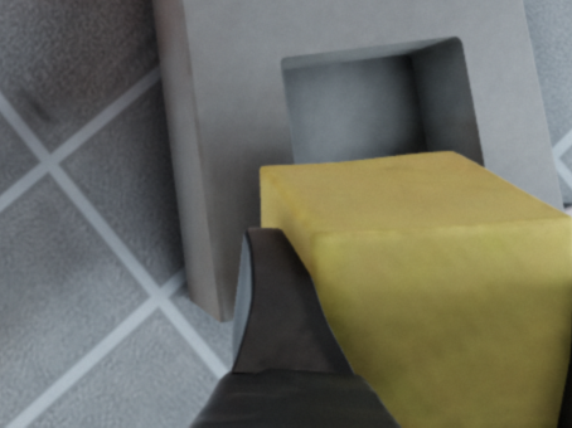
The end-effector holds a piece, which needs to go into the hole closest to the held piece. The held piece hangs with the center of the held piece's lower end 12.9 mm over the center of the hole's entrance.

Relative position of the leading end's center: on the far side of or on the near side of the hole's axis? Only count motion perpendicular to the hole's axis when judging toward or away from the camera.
Near side
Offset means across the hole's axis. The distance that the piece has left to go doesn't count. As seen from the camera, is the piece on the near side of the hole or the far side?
near
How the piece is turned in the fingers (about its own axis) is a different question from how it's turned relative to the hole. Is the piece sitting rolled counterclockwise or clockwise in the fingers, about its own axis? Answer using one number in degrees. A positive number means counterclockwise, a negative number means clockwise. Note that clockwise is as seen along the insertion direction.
+6.9
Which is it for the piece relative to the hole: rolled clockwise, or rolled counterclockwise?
Clockwise
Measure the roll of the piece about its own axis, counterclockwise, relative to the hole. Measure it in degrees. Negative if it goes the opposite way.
-2.9
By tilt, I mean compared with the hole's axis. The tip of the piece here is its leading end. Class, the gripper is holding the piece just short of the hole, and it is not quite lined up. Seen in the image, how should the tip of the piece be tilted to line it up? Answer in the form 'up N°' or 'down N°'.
down 15.9°
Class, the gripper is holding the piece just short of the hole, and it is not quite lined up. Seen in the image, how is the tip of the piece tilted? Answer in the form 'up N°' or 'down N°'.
up 15.9°
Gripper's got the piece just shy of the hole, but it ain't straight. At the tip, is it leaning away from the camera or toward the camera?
Away
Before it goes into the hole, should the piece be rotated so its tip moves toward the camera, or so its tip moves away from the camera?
It should be rotated so its tip moves toward the camera.
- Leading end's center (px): [357, 253]
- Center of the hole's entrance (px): [387, 143]
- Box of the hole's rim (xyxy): [277, 36, 497, 259]
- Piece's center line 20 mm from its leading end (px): [398, 301]
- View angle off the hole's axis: 25.8°
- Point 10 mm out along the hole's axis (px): [411, 140]
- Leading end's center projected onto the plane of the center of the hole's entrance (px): [329, 247]
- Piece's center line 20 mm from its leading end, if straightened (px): [413, 264]
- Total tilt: 17.1°
